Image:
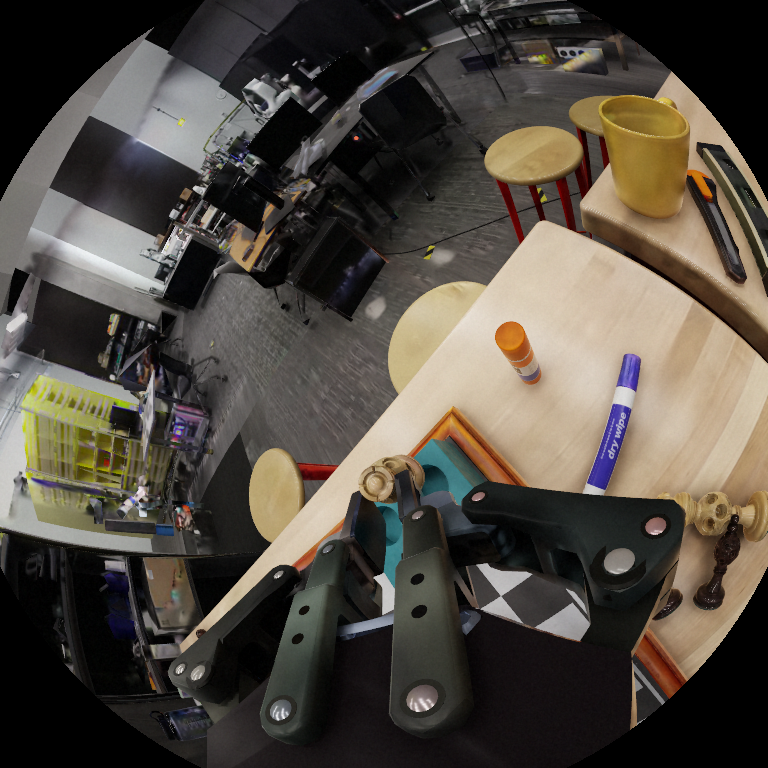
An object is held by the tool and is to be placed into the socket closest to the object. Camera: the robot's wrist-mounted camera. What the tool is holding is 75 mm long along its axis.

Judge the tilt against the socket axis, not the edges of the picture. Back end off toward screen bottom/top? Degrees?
Toward screen bottom, 2°
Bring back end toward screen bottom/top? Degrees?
Toward screen top, 2°
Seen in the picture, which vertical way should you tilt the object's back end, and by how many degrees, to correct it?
Up, 2°
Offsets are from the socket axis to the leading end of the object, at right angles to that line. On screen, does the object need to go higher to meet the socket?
No
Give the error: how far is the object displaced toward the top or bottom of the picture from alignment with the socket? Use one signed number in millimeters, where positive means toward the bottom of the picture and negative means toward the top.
-7.4 mm
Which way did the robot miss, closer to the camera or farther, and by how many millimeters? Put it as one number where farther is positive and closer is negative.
+7.3 mm
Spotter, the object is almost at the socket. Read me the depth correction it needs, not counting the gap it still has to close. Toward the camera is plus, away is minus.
+7.3 mm
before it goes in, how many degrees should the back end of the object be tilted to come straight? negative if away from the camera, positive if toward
-24°
